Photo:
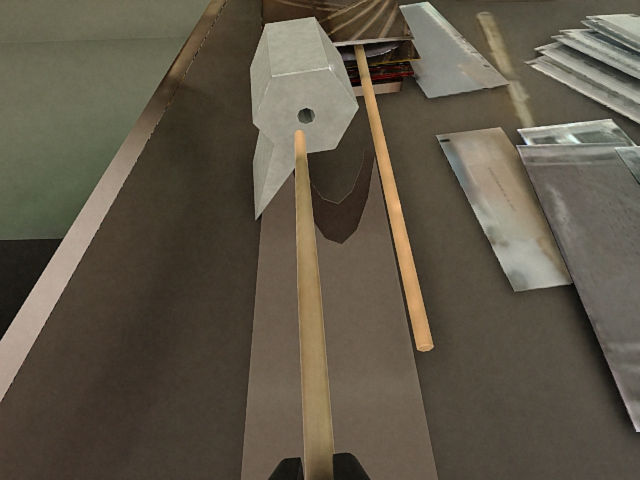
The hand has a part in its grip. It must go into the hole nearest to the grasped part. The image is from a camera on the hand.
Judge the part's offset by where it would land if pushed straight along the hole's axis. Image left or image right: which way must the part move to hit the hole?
Image right
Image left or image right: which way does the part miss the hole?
Image left
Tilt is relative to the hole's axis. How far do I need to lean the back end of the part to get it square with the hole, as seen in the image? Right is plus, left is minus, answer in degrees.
4°
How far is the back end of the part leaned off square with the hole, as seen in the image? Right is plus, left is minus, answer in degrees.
-4°
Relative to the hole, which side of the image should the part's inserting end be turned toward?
Left
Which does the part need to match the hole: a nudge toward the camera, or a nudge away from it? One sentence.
It needs a nudge away from the camera.
